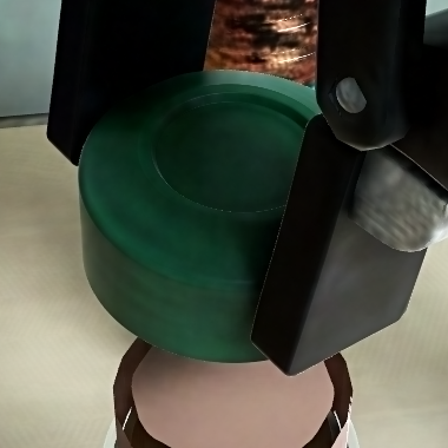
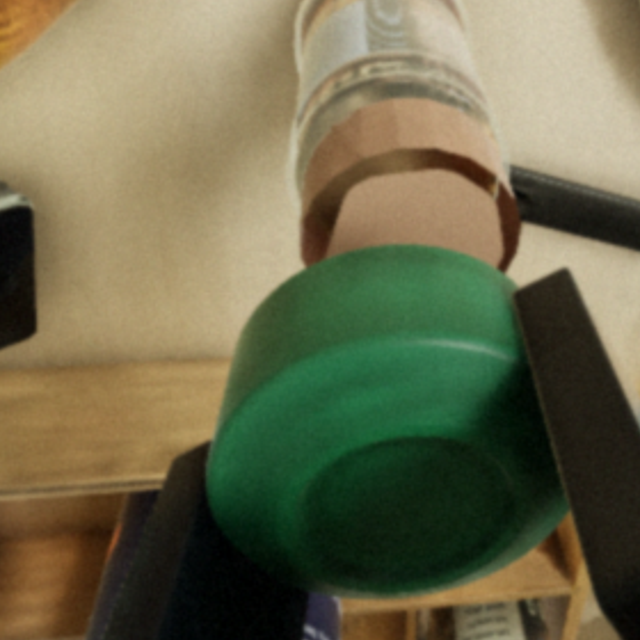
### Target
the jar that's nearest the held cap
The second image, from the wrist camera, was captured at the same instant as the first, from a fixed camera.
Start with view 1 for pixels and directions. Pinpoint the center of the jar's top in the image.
[233, 384]
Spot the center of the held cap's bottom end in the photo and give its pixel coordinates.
[228, 250]
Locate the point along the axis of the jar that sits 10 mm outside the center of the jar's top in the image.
[234, 341]
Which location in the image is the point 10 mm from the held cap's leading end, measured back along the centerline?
[233, 199]
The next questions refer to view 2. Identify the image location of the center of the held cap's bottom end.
[393, 372]
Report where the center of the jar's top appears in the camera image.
[414, 247]
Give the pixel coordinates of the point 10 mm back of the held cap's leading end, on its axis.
[399, 438]
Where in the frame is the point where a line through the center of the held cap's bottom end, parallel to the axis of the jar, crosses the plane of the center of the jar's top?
[383, 249]
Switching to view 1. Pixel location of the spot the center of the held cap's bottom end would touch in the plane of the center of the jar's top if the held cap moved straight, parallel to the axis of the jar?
[227, 358]
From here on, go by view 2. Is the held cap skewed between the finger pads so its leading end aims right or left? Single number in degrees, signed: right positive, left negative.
-1
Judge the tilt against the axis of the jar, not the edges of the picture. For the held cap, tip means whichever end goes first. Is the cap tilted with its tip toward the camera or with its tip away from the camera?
It's tilted 4° with its tip away from the camera.
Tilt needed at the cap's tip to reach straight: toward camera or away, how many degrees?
Toward, 4°
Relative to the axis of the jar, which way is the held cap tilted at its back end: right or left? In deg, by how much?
1 degree right
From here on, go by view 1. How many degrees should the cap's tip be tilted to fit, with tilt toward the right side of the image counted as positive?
4°
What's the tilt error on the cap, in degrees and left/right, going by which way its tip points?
4° left
